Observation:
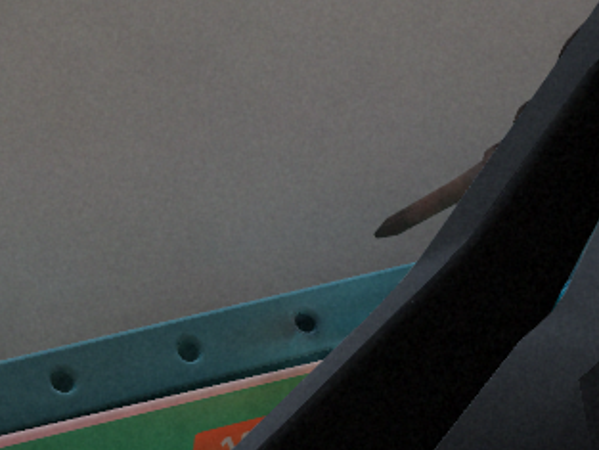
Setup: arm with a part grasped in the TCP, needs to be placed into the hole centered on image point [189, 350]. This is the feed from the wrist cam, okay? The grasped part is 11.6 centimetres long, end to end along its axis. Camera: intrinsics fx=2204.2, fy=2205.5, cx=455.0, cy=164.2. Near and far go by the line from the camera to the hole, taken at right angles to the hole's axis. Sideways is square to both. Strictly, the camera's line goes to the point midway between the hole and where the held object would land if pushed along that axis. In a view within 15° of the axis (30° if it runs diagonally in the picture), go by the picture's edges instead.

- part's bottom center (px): (376, 235)
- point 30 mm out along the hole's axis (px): (295, 212)
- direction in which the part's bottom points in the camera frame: [-0.56, 0.32, 0.76]
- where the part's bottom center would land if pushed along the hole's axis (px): (261, 373)
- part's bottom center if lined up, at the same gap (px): (298, 207)
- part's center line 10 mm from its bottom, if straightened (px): (419, 183)
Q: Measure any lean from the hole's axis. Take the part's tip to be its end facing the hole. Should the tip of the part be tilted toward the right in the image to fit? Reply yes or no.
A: yes
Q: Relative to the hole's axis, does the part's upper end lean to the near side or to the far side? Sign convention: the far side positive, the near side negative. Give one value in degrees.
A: -4
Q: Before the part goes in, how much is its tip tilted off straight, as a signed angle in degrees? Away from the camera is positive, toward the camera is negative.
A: +4°
